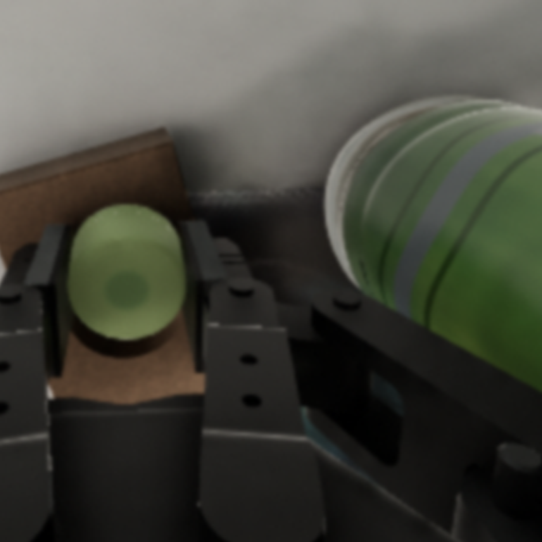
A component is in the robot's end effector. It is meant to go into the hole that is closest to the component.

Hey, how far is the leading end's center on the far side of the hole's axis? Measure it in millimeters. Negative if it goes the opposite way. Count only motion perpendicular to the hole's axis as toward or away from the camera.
-17.4

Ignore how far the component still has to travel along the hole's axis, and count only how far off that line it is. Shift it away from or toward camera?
Away

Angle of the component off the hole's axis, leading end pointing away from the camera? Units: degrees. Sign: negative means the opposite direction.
-4

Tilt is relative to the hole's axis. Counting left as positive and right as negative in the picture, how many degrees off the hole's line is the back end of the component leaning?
4°

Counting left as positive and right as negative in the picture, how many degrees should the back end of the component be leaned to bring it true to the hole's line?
-4°

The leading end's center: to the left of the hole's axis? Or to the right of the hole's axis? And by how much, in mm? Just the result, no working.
Right, 2.1 mm

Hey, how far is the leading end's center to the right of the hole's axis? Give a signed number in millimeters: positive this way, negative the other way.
2.1
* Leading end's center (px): [126, 255]
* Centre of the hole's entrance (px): [125, 304]
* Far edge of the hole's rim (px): [132, 357]
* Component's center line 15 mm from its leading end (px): [126, 284]
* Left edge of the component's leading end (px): [72, 261]
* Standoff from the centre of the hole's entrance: 5.6 mm
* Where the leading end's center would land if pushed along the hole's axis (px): [125, 246]
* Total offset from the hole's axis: 17.5 mm
